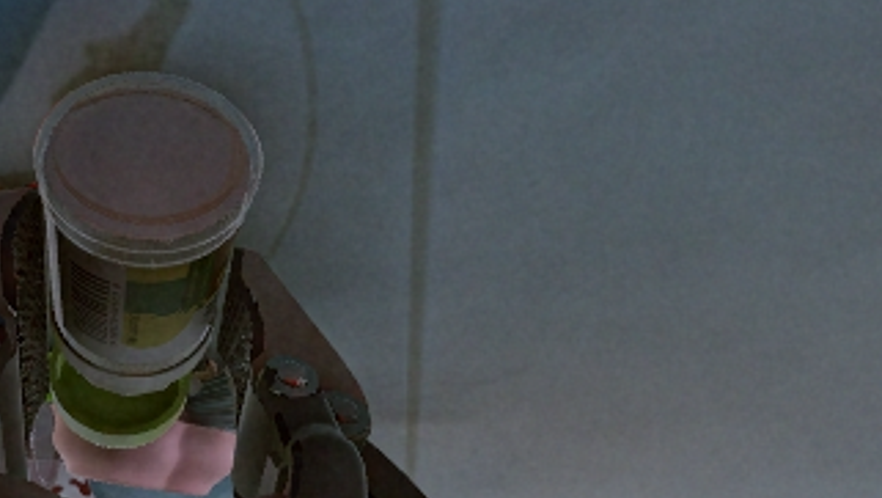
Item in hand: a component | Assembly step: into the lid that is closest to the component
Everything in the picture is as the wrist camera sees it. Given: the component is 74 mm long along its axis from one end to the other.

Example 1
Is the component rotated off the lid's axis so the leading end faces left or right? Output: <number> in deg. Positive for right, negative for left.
0

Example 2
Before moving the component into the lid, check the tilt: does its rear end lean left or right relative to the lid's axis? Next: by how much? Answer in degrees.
0°

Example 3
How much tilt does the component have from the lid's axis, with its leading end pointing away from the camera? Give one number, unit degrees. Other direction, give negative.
6

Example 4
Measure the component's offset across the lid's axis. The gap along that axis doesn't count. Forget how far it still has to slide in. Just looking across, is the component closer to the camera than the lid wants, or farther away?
closer

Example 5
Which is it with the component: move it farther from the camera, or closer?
Move it farther from the camera, 2.3 mm.
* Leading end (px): [129, 330]
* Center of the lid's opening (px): [120, 367]
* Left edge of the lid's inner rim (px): [56, 360]
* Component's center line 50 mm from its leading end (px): [140, 222]
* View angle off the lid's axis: 30°
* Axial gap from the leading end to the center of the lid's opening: 23.9 mm
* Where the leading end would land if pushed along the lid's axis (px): [125, 374]
